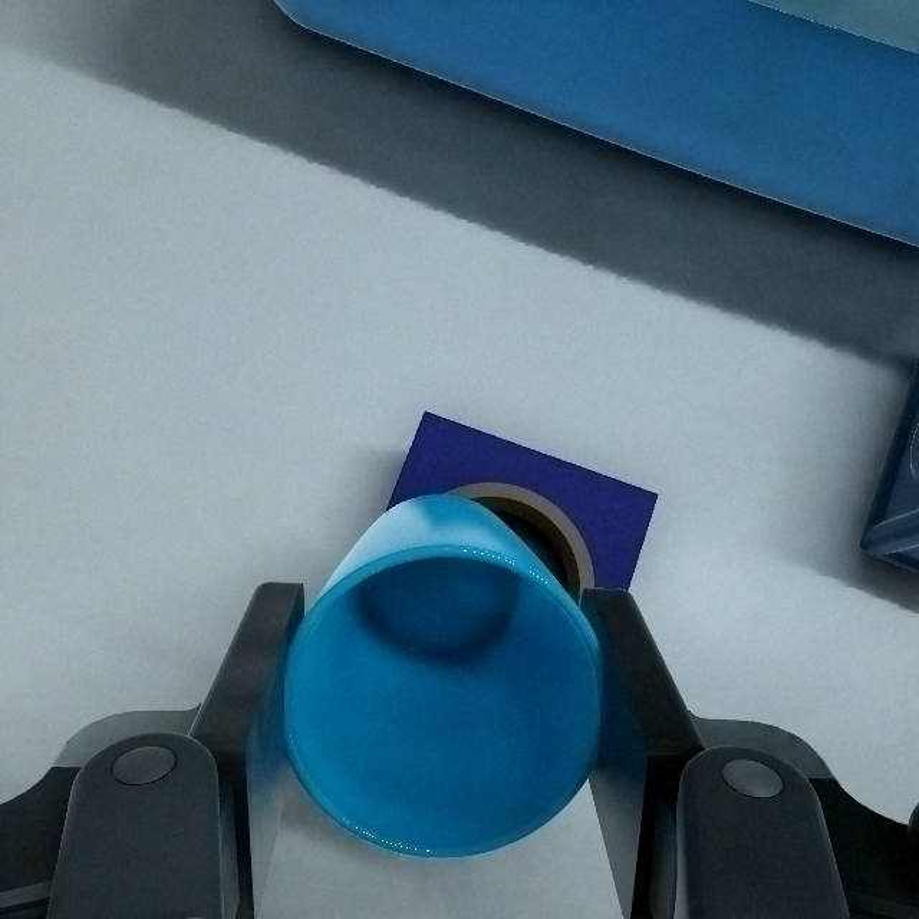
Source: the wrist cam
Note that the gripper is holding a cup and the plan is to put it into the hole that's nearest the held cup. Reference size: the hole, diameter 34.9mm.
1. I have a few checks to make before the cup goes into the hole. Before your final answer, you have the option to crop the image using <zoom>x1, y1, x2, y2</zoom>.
<zoom>140, 270, 680, 810</zoom>
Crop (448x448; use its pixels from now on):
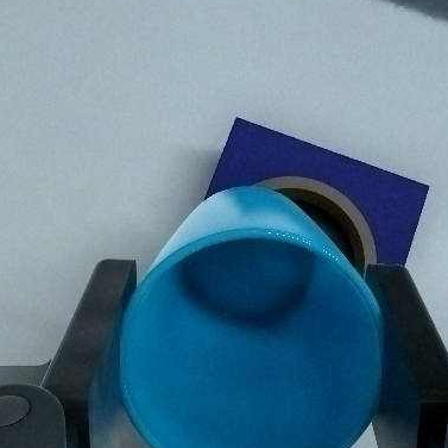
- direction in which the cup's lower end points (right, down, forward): [-0.04, -0.16, 0.99]
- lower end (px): [247, 254]
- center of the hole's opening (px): [291, 260]

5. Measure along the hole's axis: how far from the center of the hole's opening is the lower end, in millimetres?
Can't tell exactly from nearly end-on: probably 11 to 29 mm. A side view would settle it.
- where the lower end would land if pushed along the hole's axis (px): [247, 261]
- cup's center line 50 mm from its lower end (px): [252, 353]
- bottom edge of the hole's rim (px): [292, 336]
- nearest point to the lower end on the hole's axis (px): [295, 253]

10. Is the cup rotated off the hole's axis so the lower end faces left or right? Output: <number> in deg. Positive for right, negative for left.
-1

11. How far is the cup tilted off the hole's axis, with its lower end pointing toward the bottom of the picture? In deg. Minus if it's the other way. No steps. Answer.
-23
